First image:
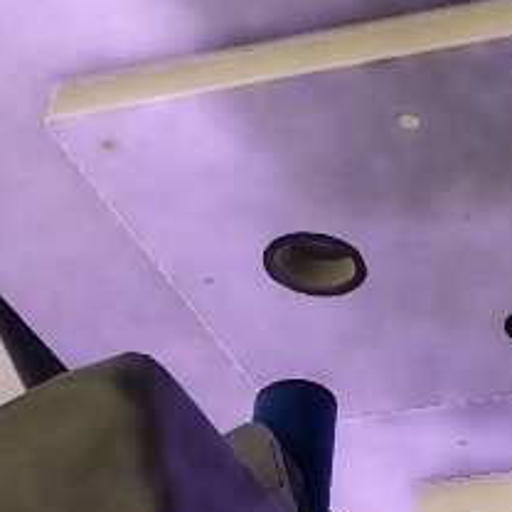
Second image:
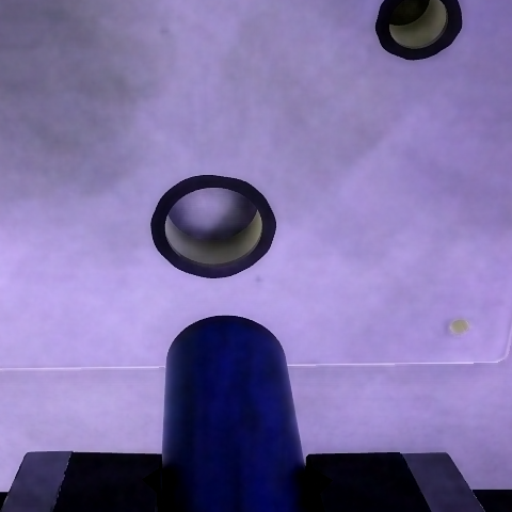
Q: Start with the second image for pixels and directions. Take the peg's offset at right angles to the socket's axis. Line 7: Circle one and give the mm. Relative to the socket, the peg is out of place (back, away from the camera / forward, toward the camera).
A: Forward, toward the camera, 3.0 mm
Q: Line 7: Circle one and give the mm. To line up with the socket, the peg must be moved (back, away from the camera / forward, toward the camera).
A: Back, away from the camera, 3.0 mm
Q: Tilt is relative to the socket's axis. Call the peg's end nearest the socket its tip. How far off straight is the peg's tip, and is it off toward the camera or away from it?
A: 7°, away from the camera
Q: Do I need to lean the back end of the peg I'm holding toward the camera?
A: No.
